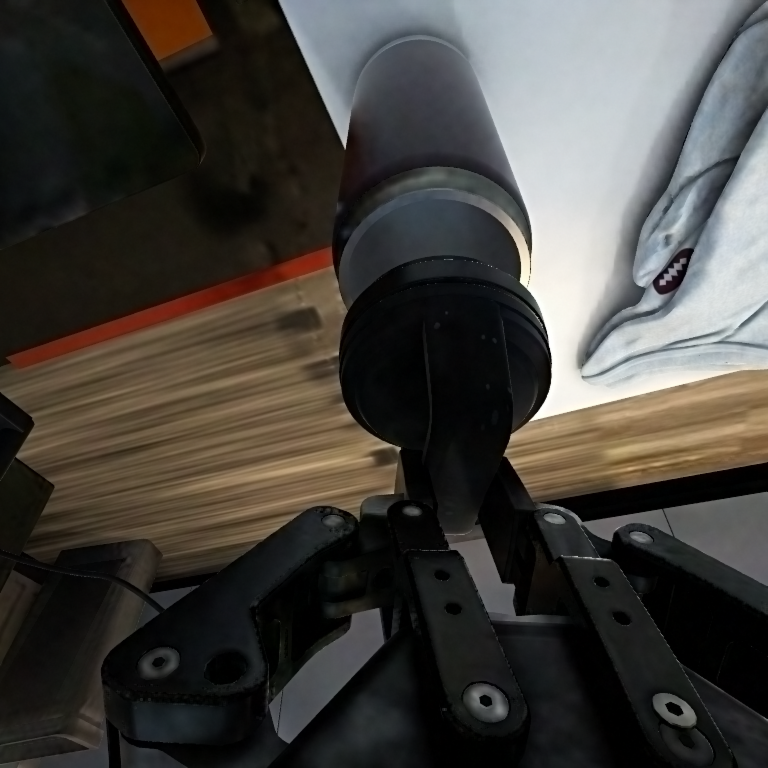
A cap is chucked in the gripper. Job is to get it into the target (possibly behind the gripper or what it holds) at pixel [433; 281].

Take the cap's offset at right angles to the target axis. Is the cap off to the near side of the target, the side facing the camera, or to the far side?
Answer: far

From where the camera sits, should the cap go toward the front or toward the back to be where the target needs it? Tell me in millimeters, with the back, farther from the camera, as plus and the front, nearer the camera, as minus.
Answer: -11 mm

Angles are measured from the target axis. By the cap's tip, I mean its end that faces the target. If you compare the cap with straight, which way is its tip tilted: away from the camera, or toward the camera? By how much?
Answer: Toward the camera, 2 degrees

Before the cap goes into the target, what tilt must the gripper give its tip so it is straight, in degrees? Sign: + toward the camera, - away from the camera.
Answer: -2°

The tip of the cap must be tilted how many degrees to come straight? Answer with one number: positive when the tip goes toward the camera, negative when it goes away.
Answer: -2°
